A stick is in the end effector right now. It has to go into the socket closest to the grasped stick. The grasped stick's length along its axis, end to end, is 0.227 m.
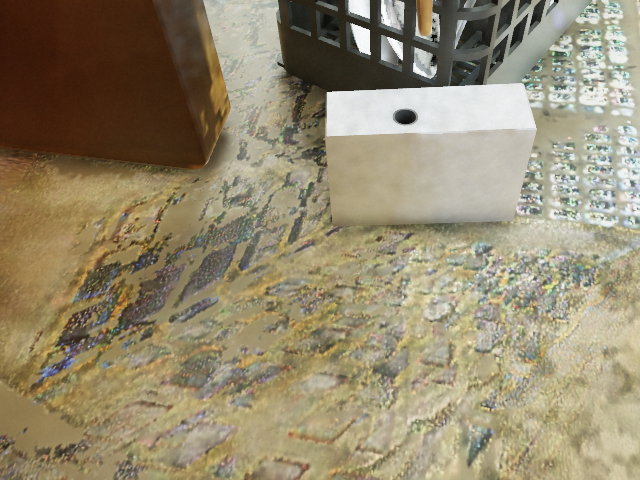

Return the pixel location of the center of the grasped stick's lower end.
(425, 32)
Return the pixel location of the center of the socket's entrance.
(405, 116)
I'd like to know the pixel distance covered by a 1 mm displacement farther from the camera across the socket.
2.4
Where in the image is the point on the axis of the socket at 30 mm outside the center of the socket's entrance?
(409, 21)
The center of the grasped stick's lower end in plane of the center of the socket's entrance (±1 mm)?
No
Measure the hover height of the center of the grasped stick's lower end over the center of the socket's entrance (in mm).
28.2
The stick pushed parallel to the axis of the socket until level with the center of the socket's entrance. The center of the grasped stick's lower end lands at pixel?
(419, 121)
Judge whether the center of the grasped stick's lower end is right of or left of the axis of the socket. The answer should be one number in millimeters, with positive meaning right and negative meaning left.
3.8
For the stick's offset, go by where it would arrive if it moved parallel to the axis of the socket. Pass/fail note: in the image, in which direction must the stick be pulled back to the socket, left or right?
Left
